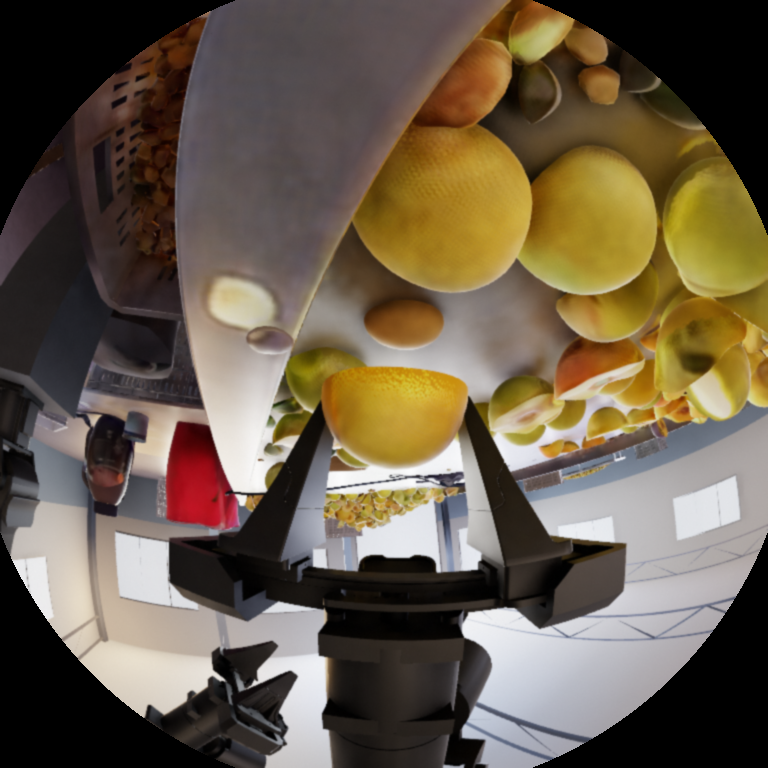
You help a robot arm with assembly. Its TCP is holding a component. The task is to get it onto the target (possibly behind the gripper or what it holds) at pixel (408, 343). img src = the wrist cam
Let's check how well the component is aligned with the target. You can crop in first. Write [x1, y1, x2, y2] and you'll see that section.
[290, 270, 510, 490]
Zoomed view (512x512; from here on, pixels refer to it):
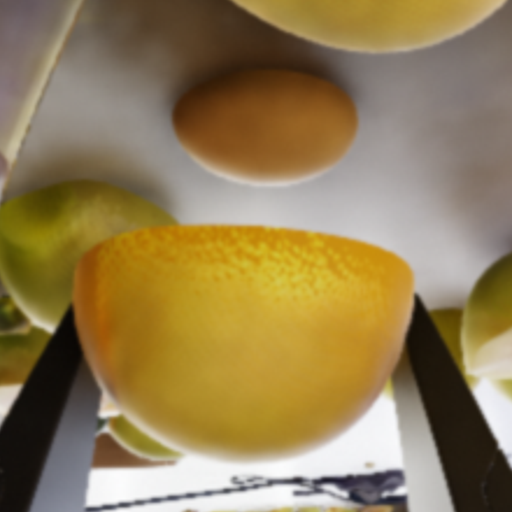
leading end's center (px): [246, 290]
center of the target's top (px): [274, 170]
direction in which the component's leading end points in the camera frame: [0.04, -0.91, 0.41]
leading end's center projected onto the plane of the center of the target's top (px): [236, 199]
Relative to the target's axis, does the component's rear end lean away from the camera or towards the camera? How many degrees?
0°
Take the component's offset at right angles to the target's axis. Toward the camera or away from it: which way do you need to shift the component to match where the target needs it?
Toward
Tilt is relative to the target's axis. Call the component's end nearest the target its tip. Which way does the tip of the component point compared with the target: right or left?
Right
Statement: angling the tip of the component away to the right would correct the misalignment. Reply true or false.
false
